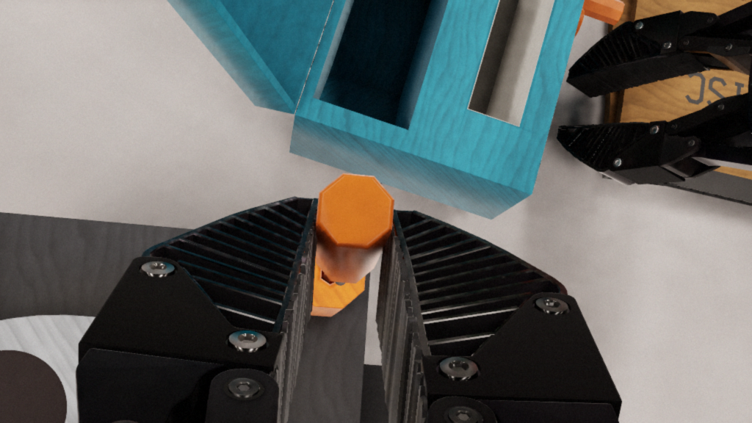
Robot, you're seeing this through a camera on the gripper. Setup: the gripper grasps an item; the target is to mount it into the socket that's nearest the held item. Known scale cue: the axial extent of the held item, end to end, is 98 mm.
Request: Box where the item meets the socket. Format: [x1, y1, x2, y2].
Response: [280, 210, 380, 310]
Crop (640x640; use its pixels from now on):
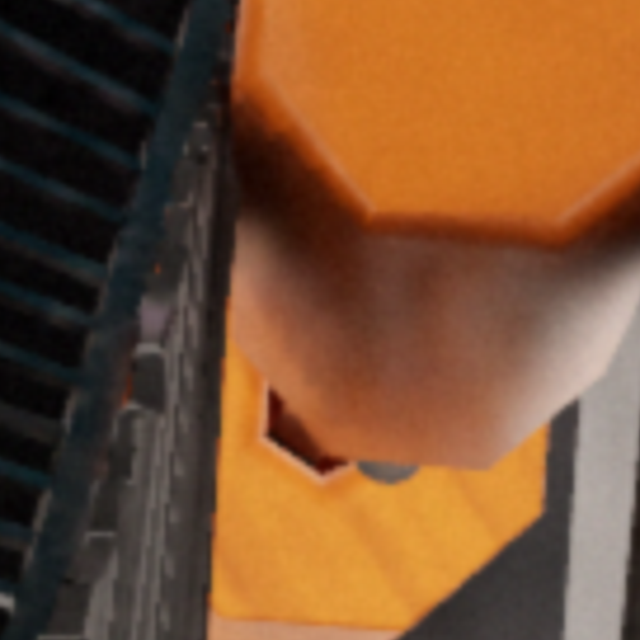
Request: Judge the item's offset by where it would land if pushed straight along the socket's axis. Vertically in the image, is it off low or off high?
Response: Low
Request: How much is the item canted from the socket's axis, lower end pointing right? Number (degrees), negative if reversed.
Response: +4
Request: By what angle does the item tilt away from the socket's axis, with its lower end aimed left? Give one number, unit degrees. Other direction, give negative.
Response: -4
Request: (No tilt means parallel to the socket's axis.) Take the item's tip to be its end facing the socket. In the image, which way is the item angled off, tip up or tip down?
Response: Tip down
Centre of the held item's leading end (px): (388, 450)
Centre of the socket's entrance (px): (330, 403)
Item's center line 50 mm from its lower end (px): (426, 275)
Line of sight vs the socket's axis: 8°
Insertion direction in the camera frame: [-0.14, 0.18, 0.97]
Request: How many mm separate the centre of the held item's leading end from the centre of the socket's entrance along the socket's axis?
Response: Can't tell exactly when looking along the axis: probably 2 to 30 mm. A look from the side would settle it.
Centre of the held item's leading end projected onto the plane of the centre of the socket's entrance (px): (353, 486)
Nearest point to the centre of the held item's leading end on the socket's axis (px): (362, 361)
